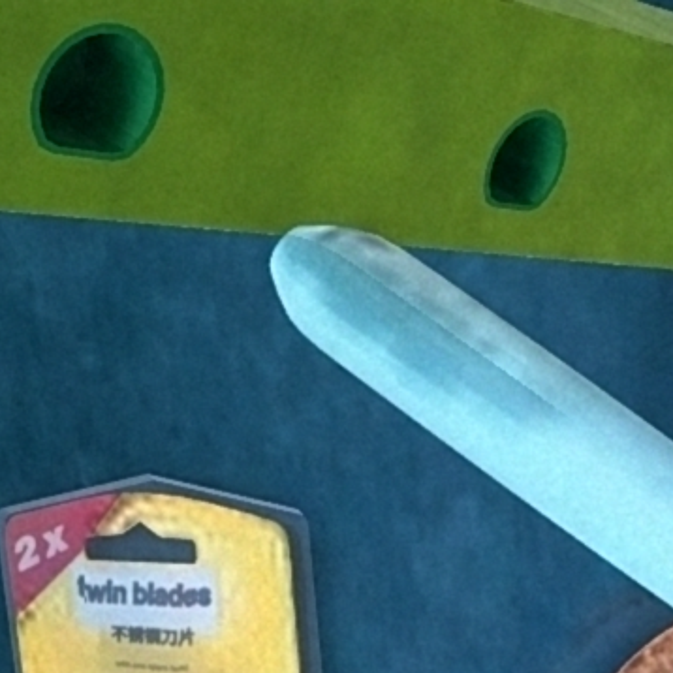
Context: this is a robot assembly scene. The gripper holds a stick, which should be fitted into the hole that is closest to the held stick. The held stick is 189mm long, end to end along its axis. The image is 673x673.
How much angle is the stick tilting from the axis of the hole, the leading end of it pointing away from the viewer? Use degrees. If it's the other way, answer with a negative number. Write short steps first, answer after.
Leading end at (292, 252)
30 mm back along its center line: (503, 405)
If it were straight, that would be at (492, 380)
The difference has a component of 27.1 px away from the viewer
At about 5.33 px/mm, that's 27.1 / 5.33 = 5.1 mm
Its rear end leans asin(5.1 / 30) = 10° that way, so its leading end points toward the viewer
Answer: -10
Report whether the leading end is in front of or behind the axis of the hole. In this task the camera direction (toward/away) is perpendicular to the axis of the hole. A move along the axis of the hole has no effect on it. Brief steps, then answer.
Leading end at (292, 252), hole at (99, 99)
Gap along the axis ≈ 29.7 mm
Pushed straight in, it lands at (110, 135)
Its miss has a component of 28.2 px away from the viewer
Scale that way ≈ 7.16 px/mm
Offset = 28.2 / 7.16 = 3.9 mm
Answer: behind
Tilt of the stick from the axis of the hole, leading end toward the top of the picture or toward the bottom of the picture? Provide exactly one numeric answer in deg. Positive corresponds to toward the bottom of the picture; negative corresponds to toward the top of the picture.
-3
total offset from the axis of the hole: 4.8 mm
